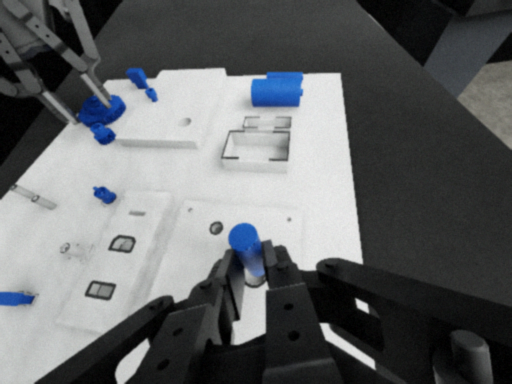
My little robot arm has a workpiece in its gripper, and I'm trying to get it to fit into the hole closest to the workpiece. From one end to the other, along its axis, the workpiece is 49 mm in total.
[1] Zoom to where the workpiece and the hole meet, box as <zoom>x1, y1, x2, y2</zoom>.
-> <zoom>210, 220, 310, 320</zoom>
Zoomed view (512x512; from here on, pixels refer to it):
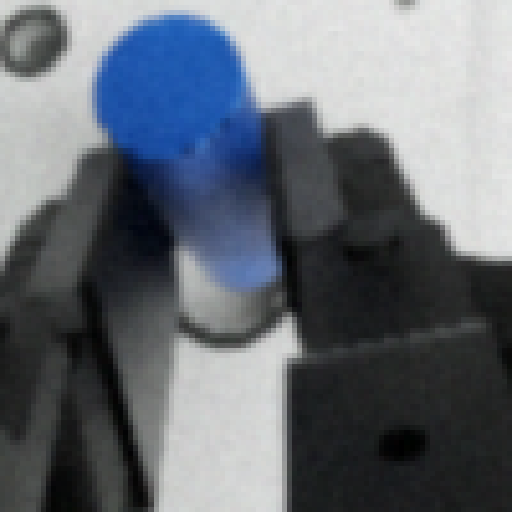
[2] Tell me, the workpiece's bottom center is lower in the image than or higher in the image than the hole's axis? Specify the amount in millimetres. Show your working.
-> Bottom at (243, 232), hole at (227, 268)
Gap along the axis ≈ 9.3 mm
Pushed straight in, it lands at (250, 245)
Its miss has a component of 22.5 px up in the image
Scale that way ≈ 7.17 px/mm
Offset = 22.5 / 7.17 = 3.1 mm
Final answer: higher, 3.1 mm
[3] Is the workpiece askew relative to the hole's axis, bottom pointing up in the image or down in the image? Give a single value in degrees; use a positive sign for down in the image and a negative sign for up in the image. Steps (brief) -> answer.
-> Bottom at (243, 232)
30 mm back along its center line: (202, 151)
If it were straight, that would be at (217, 179)
The difference has a component of 28.6 px up in the image
At about 8.67 px/mm, that's 28.6 / 8.67 = 3.3 mm
Its rear end leans asin(3.3 / 30) = 6° that way, so its bottom points down in the image
Final answer: 6
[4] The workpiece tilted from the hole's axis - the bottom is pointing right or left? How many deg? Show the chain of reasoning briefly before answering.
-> Bottom at (243, 232)
30 mm back along its center line: (202, 151)
If it were straight, that would be at (217, 179)
The difference has a component of 15.1 px left
At about 8.51 px/mm, that's 15.1 / 8.51 = 1.8 mm
Its rear end leans asin(1.8 / 30) = 3° that way, so its bottom points right
Final answer: right, 3°
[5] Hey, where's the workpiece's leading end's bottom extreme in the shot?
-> (243, 292)
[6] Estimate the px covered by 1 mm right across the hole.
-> 6.8
